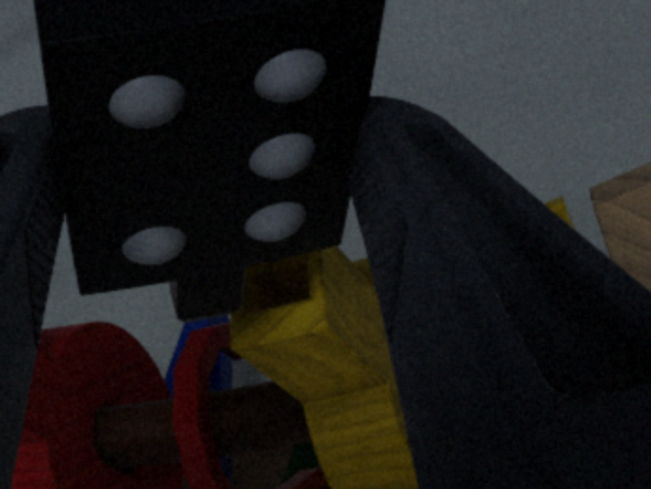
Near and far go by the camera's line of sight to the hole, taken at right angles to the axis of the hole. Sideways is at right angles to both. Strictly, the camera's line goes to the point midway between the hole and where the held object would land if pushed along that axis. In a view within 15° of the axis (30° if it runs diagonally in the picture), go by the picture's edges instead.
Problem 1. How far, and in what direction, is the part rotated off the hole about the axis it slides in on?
14.2 degrees counterclockwise
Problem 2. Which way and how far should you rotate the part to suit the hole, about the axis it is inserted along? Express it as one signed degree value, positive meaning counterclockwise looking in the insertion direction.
-14.2°
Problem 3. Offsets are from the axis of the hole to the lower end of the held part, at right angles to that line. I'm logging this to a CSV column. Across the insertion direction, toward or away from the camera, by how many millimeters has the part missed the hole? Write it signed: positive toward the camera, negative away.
5.3
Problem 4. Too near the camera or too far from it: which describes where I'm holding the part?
Too near the camera.
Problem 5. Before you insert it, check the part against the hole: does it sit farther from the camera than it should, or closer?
Closer
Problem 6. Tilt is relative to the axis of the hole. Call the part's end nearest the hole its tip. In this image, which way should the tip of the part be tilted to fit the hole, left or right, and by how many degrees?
Right, 21.8 degrees
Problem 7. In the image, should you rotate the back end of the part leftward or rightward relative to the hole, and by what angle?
Leftward, 21.8°
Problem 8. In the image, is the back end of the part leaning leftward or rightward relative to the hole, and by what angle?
Rightward, 21.8°
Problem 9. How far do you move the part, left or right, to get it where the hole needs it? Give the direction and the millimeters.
8.8 mm right
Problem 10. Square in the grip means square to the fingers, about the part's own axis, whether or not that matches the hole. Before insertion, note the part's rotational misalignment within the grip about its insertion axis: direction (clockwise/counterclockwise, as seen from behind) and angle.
Counterclockwise, 13.3°
